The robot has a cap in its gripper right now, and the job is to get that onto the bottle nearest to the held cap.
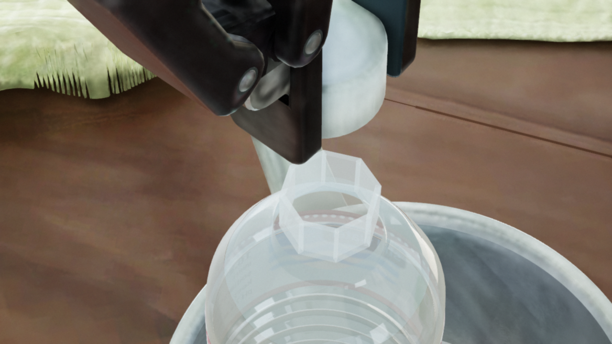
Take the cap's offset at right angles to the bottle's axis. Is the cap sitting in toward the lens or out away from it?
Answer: out

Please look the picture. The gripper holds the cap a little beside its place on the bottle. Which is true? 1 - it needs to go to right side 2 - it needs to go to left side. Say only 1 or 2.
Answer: 1
